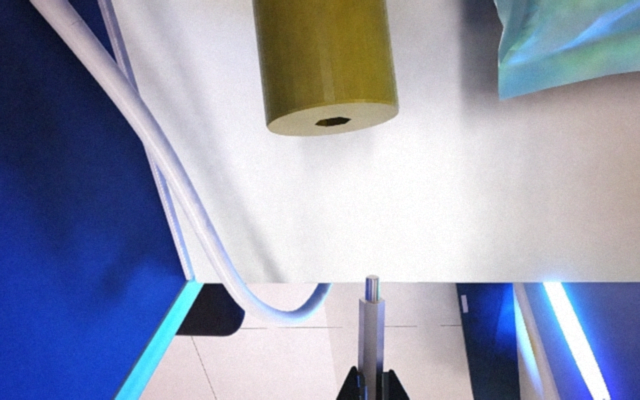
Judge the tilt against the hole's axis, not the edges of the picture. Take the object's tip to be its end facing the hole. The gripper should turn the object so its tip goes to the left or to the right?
So the tip goes to the left.
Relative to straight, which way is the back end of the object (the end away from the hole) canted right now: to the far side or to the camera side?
Far side
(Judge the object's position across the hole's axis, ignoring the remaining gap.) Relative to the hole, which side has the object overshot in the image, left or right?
Right
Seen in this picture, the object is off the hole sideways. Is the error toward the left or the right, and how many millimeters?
Toward the right, 4.5 mm
